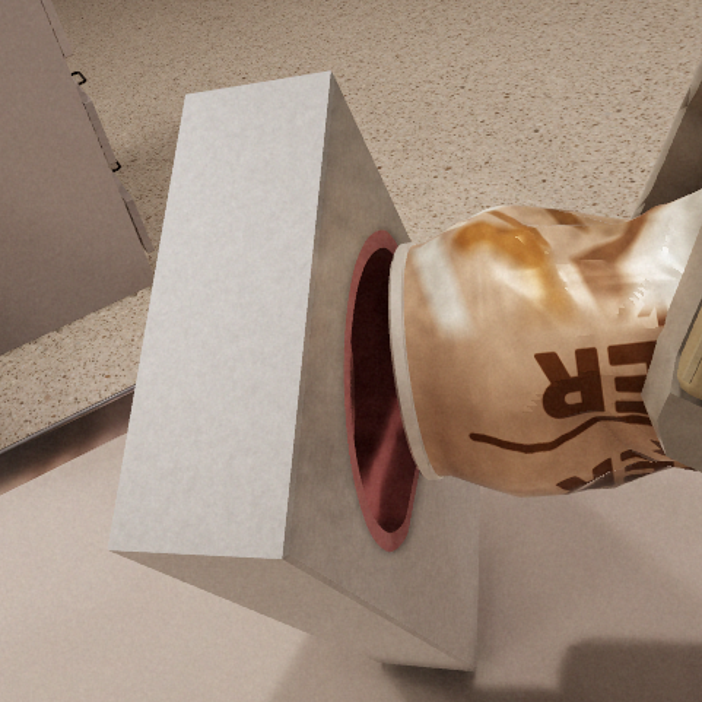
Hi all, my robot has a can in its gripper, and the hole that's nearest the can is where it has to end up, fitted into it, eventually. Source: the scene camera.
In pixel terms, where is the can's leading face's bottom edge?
[429, 479]

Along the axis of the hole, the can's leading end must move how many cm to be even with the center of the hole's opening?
0.5 cm

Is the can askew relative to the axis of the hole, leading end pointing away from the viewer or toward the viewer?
toward

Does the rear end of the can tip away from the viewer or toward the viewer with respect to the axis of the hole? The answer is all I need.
away

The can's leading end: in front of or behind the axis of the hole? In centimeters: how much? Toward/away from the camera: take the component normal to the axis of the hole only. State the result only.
0.5 cm behind

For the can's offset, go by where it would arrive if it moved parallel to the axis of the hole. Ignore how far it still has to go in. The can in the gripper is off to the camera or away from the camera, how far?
Away from the camera, 5 mm.

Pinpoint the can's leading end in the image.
[416, 361]

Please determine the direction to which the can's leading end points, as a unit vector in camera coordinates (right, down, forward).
[-0.93, 0.12, 0.36]

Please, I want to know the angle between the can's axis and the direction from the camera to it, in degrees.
80

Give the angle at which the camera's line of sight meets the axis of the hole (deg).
76

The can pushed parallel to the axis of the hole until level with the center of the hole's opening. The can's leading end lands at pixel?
[395, 362]

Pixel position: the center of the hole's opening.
[390, 388]

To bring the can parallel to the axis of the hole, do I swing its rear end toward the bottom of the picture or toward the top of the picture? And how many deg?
4° down
